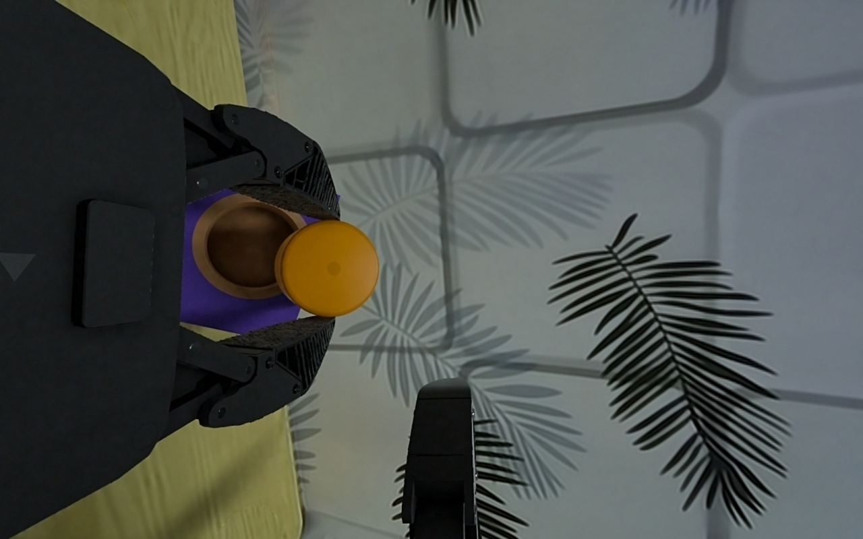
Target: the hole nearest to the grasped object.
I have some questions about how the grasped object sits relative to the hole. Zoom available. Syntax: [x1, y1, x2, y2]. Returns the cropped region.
[80, 80, 440, 440]
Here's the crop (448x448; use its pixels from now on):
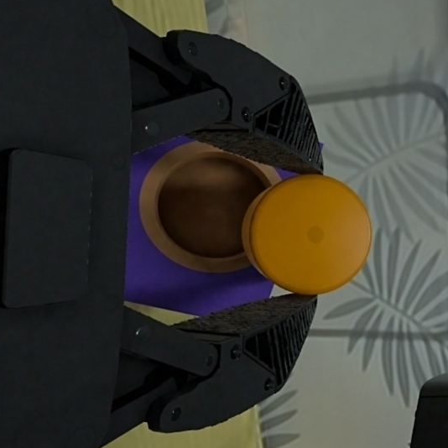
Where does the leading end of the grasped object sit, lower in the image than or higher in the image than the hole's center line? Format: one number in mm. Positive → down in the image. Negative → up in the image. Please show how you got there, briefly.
Leading end at (298, 233), hole at (219, 206)
Gap along the axis ≈ 19.5 mm
Pushed straight in, it lands at (290, 232)
Its miss has a component of 25.6 px down in the image
Scale that way ≈ 1.86 px/mm
Offset = 25.6 / 1.86 = 13.8 mm
=> 13.8
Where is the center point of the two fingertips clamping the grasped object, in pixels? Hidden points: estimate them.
(315, 234)
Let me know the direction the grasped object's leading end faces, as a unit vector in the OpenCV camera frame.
[-0.50, -0.02, 0.87]
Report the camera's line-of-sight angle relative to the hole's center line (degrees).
4
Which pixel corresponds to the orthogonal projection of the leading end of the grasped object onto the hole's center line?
(222, 205)
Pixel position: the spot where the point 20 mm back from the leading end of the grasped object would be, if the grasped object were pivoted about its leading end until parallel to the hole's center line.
(307, 233)
